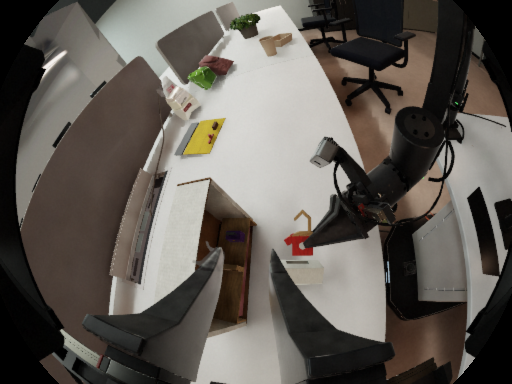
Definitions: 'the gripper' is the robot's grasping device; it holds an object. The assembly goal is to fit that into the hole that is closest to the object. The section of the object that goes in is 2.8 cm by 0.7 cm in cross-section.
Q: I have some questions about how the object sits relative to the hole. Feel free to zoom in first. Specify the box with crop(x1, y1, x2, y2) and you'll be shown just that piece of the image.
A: crop(240, 180, 340, 280)
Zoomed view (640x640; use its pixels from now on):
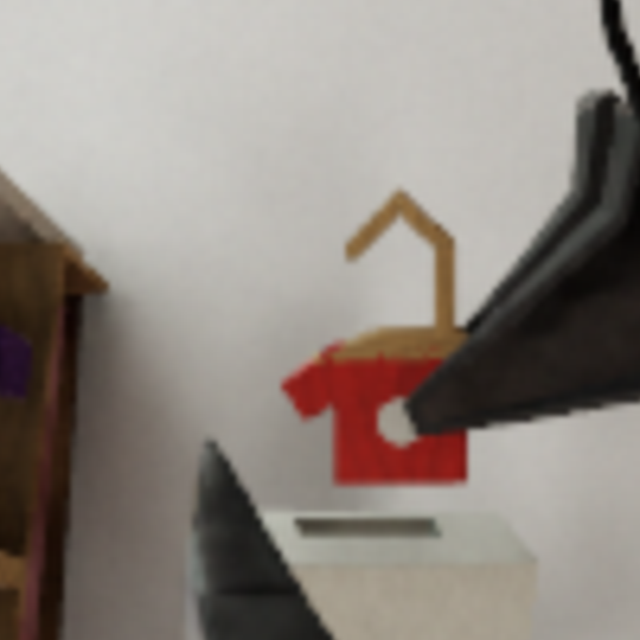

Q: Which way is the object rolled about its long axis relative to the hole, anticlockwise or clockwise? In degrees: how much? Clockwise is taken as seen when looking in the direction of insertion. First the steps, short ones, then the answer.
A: Across its leading end, its midline runs from x=334, y=480 to x=465, y=479
Matched to the hole, that would run from x=335, y=484 to x=464, y=474
So it's rolled about 12° clockwise
=> 12 degrees clockwise

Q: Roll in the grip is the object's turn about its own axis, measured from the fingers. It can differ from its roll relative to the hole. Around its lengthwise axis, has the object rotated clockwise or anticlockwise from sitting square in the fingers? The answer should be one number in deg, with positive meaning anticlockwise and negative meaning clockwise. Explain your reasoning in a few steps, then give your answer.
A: Across its leading end, its midline runs from x=334, y=480 to x=465, y=479
Square in the fingers, that would run from x=334, y=481 to x=465, y=478
So it's rolled about 1° clockwise
=> -1

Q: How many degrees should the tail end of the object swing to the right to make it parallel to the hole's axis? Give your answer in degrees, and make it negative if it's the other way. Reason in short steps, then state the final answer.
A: Leading end at x=400, y=480
50 mm back along its center line: x=400, y=248
If it were straight, that would be at x=420, y=248
The difference has a component of 20.0 px to the left
At about 4.83 px/mm, that's 20.0 / 4.83 = 4.1 mm
Its tail end leans asin(4.1 / 50) = 5° that way, so its leading end points to the right
=> +5
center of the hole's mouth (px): x=367, y=527
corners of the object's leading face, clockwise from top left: x=335, y=475, x=465, y=473, x=466, y=484, x=333, y=485
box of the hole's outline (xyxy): [293, 517, 442, 535]
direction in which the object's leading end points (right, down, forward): [0.04, 1.00, -0.01]
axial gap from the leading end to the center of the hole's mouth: 13.8 mm
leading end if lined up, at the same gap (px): x=373, y=468
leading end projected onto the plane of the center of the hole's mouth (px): x=393, y=539
